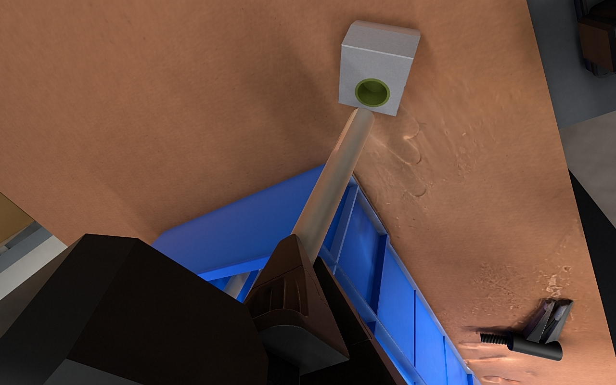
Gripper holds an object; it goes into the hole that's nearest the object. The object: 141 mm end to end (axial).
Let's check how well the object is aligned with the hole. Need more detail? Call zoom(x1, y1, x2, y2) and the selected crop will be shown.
zoom(290, 30, 450, 190)
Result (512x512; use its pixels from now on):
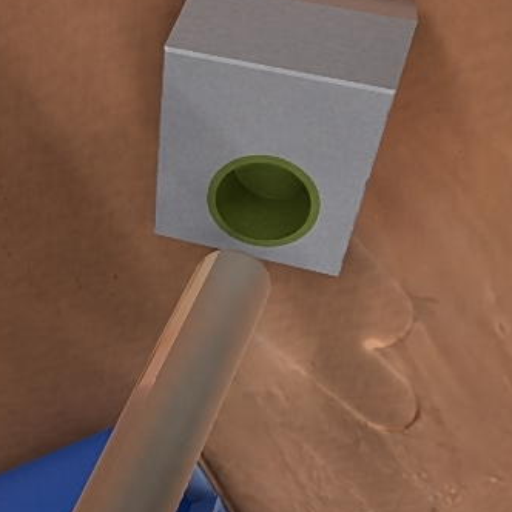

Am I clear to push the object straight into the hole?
No. Tilt the object's rear end 3.1° right and 5.4° farther from the camera, pivoting on its leading end. Then guide it straight in.

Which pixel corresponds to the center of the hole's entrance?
(262, 203)

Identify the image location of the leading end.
(234, 277)

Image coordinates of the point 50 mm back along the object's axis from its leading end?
(163, 430)

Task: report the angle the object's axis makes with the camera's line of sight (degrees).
42.0°

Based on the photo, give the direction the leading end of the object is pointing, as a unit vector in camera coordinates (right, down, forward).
[0.39, -0.77, 0.50]

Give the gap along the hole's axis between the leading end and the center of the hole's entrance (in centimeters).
2.34 cm

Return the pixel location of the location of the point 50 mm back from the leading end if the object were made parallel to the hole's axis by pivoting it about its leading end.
(170, 447)

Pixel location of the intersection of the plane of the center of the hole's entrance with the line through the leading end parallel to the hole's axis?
(260, 208)

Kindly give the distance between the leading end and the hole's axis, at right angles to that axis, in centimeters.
0.18 cm
